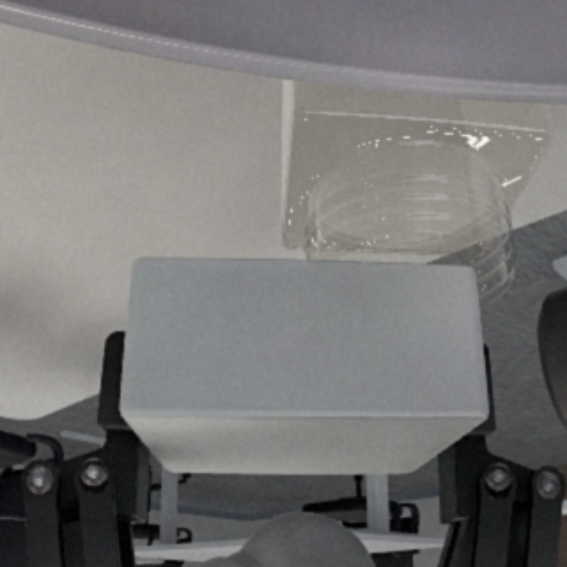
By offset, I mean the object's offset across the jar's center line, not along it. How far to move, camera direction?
11.3 mm away from the camera.
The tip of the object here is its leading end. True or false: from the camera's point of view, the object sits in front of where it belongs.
True
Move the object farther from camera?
Yes
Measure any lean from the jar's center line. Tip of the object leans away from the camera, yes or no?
No
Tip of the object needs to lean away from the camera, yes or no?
Yes
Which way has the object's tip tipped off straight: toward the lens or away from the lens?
Toward the lens, by 2°.
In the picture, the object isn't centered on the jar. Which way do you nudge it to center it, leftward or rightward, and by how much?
Rightward, 24.7 mm
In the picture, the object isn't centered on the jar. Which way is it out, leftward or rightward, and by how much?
Leftward, 24.7 mm
